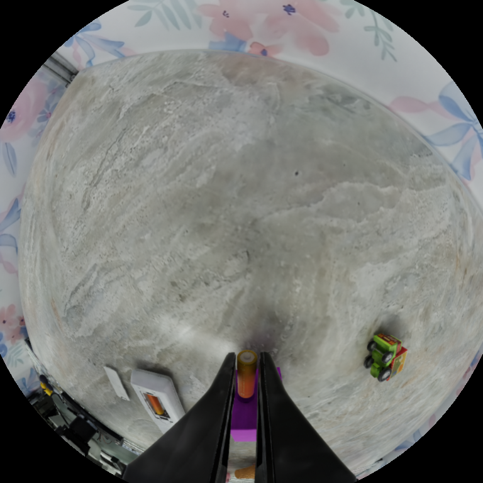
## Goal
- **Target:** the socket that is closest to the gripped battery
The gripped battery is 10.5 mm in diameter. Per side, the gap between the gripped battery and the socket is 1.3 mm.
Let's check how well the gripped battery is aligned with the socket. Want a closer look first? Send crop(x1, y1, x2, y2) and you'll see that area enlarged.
crop(200, 340, 300, 440)
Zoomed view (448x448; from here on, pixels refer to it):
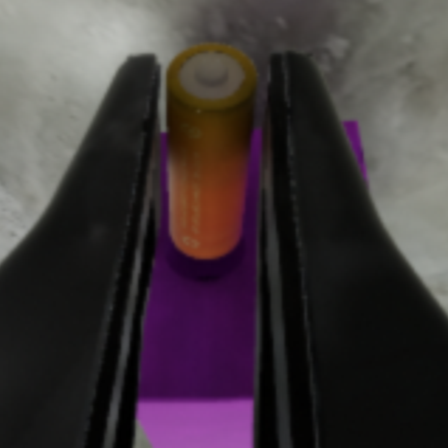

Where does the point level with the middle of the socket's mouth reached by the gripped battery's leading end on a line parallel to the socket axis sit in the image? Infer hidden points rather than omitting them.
(208, 257)

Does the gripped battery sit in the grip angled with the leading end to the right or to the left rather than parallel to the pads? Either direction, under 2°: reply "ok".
ok

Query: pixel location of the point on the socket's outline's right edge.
(245, 242)

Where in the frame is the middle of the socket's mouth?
(204, 247)

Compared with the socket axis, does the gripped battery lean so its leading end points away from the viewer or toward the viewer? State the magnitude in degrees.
1° away

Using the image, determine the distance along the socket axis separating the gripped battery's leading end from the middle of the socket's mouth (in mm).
10

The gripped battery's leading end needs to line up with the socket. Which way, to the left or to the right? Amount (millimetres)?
0 mm

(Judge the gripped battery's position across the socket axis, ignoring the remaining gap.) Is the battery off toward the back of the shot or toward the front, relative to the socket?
Toward the front

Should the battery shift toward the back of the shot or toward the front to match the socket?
Toward the back

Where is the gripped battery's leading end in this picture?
(205, 232)

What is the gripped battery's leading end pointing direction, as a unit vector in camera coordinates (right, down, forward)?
[0.00, 0.96, 0.29]

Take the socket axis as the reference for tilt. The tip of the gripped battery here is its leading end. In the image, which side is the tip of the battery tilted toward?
Left

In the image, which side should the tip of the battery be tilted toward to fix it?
Right

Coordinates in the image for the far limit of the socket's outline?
(200, 215)
